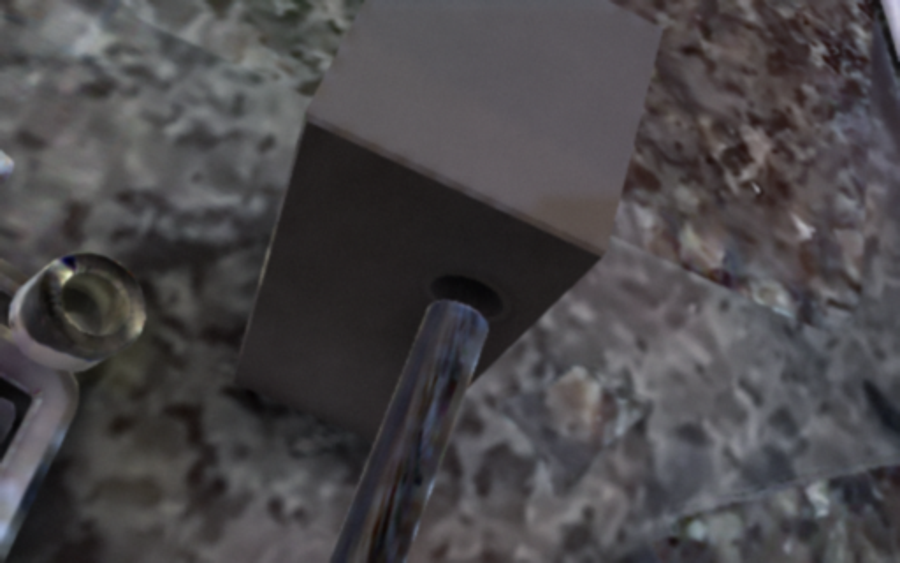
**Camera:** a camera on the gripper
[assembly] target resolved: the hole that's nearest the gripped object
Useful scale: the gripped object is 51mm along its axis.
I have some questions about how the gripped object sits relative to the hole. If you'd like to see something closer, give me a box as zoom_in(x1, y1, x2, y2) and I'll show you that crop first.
zoom_in(250, 170, 610, 530)
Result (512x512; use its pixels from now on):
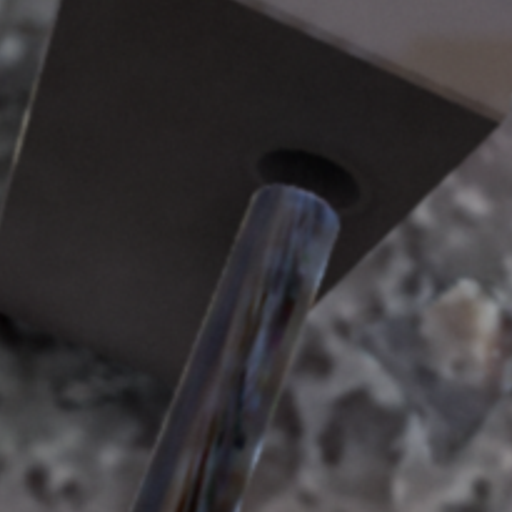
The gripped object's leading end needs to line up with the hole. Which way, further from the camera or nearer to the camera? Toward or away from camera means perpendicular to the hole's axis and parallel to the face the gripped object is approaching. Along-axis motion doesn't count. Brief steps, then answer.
Leading end at x=299, y=204, hole at x=308, y=180
Gap along the axis ≈ 0.9 mm
Pushed straight in, it lands at x=302, y=194
Its miss has a component of 14.9 px further from the camera
Scale that way ≈ 6.31 px/mm
Offset = 14.9 / 6.31 = 2.4 mm
Answer: Nearer
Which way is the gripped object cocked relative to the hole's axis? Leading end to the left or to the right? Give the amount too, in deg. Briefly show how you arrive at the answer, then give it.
Leading end at x=299, y=204
20 mm back along its center line: x=208, y=447
If it were straight, that would be at x=216, y=442
The difference has a component of 6.6 px to the left
At about 14.13 px/mm, that's 6.6 / 14.13 = 0.5 mm
Its back end leans asin(0.5 / 20) = 1° that way, so its leading end points to the right
Answer: Right, 1 degree
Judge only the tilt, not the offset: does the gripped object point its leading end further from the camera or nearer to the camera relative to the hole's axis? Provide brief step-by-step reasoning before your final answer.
If it were straight, the gripped object would be seen about 62° from end-on
It's seen about 68° from end-on
Its back end leans 68 - 62 = 6° further from the camera, so its leading end points nearer to the camera
Answer: Nearer
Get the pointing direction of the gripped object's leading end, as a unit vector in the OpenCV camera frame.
[0.33, -0.85, 0.41]
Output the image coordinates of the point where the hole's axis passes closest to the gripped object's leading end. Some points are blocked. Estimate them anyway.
x=304, y=190
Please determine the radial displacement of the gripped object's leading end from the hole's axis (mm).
2.4 mm
